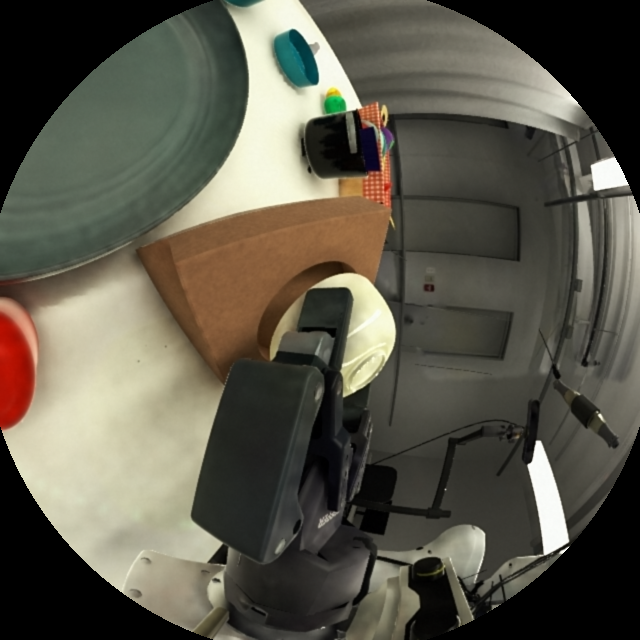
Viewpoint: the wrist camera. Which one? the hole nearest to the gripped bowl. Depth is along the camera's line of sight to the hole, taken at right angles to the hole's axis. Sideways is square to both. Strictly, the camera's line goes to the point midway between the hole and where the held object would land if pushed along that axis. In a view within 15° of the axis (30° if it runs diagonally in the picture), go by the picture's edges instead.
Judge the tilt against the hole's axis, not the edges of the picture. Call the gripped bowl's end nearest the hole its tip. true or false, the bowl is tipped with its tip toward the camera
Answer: false

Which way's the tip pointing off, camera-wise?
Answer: Away from the camera.
